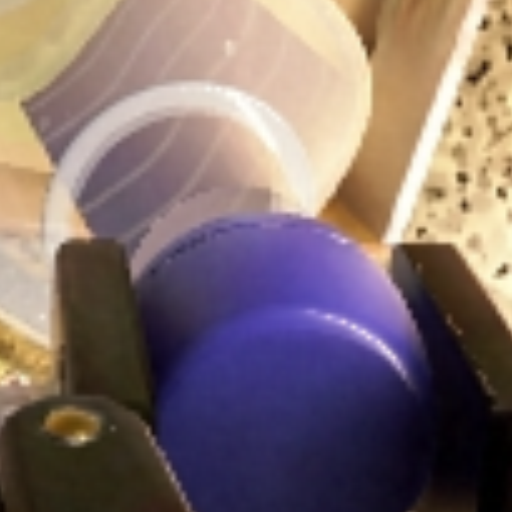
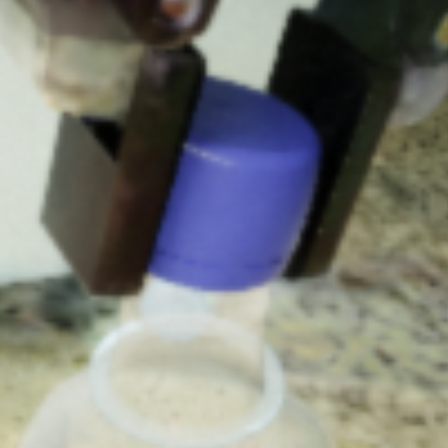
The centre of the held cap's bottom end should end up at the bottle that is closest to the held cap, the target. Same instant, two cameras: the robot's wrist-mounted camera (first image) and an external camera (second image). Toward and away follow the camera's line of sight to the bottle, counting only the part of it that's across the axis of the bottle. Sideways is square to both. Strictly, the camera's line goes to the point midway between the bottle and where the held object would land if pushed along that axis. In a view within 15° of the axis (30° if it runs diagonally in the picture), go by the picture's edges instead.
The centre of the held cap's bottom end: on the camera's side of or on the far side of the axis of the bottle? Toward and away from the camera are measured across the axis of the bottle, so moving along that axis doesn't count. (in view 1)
far side

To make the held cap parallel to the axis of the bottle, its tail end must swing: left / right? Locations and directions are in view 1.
right

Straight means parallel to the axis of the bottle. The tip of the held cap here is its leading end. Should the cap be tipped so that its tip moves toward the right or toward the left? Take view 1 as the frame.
Its tip should move toward the left.
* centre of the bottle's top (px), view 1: (227, 285)
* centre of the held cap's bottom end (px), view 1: (255, 335)
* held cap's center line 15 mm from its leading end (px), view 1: (277, 413)
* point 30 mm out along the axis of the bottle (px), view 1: (326, 429)
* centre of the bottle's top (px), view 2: (197, 289)
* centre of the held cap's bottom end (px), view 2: (193, 241)
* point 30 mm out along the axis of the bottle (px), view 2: (214, 120)
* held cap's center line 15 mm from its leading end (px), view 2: (216, 153)
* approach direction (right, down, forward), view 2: [-0.17, 0.76, 0.62]
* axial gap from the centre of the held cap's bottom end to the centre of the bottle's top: 8 mm
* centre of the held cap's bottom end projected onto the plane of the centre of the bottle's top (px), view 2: (189, 284)
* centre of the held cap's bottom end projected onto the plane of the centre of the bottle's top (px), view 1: (230, 299)
